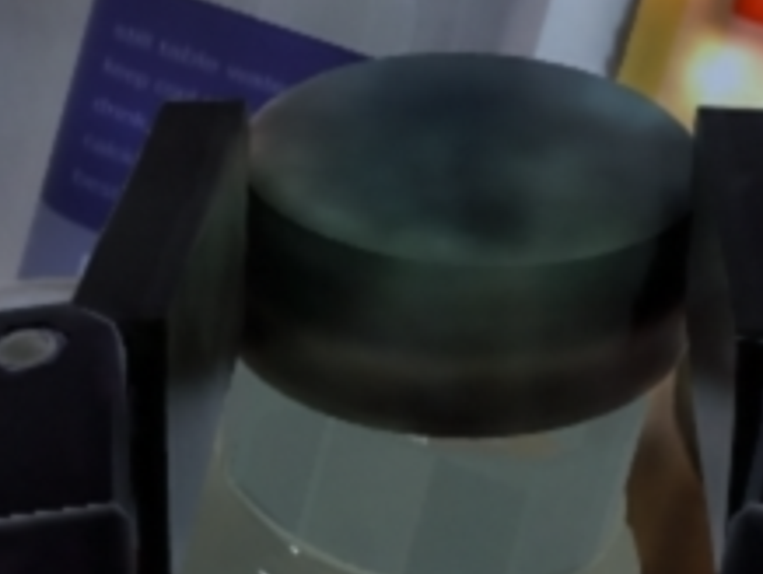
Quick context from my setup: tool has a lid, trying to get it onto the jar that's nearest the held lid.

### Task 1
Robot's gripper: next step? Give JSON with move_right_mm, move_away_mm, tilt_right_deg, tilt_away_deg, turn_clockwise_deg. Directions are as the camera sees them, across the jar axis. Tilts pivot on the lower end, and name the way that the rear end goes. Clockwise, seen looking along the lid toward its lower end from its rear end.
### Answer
{"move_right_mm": 0.5, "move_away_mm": 2.3, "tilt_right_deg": 10, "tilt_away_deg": 6, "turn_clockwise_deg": 0}
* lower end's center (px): [460, 299]
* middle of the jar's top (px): [451, 350]
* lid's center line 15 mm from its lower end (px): [473, 150]
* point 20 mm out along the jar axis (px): [506, 154]
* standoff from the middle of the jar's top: 0.62 cm
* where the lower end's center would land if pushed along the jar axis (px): [443, 360]
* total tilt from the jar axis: 11°
